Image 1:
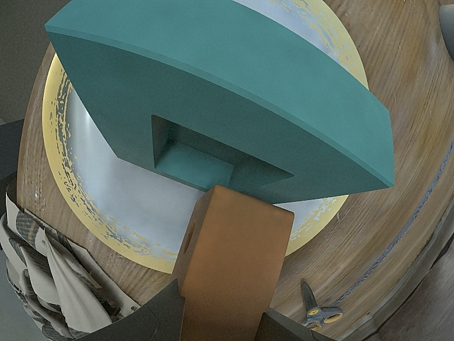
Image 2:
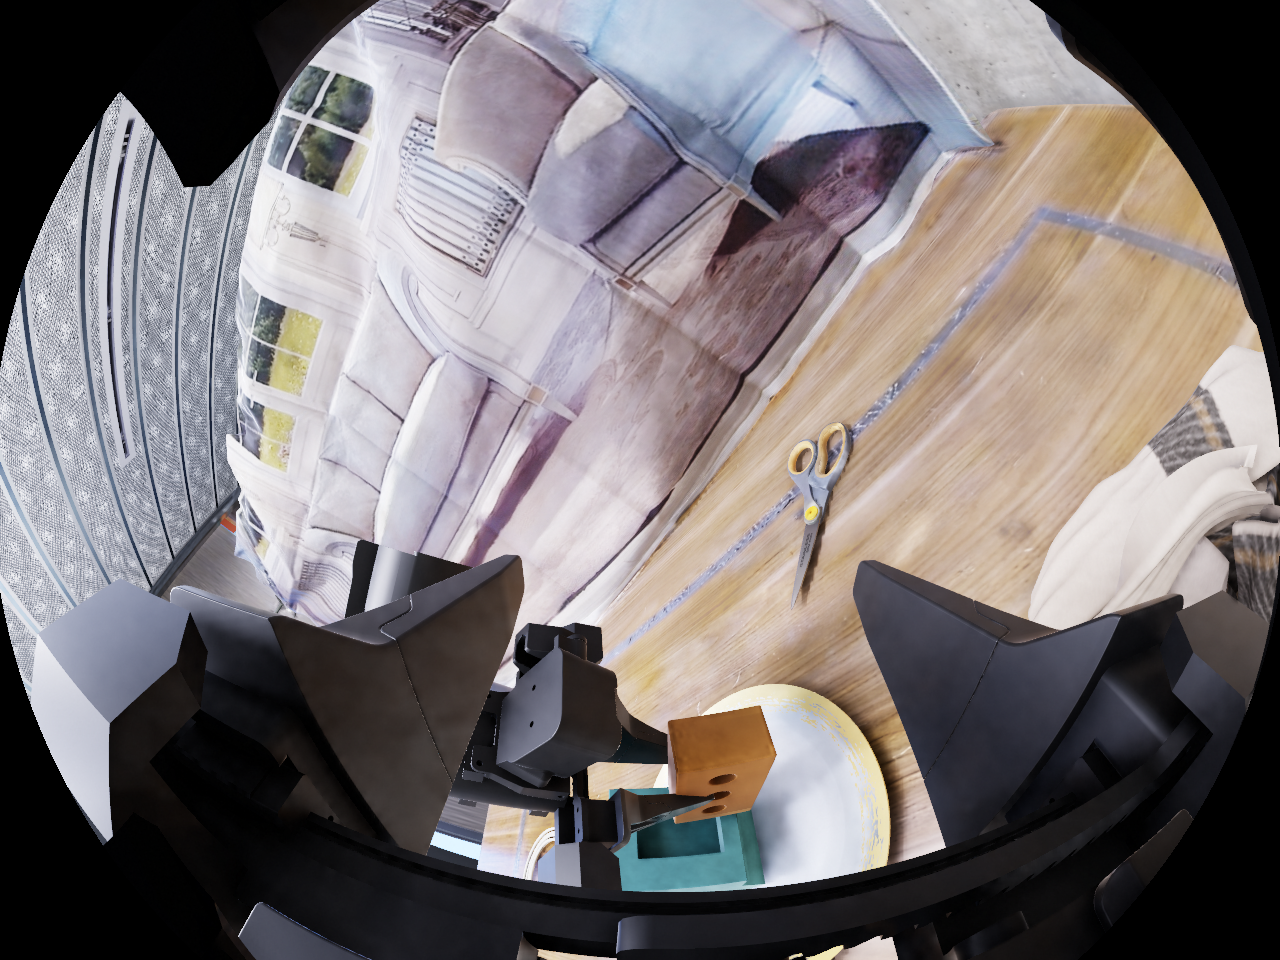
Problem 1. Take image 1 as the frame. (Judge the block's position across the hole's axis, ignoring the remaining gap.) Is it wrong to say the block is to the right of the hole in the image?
No

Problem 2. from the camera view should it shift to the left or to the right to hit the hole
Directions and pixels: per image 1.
to the left

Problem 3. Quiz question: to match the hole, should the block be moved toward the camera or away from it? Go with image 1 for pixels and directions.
Toward it

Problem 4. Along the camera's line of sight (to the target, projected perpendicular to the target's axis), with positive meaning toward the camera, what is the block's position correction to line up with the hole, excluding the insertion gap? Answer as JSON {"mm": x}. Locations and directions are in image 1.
{"mm": 27.9}

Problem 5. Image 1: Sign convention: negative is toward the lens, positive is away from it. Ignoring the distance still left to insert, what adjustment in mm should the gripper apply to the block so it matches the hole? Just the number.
-27.9

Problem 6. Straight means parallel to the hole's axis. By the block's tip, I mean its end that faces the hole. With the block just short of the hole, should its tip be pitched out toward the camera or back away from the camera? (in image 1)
Out toward the camera

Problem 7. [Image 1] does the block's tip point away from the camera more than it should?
yes
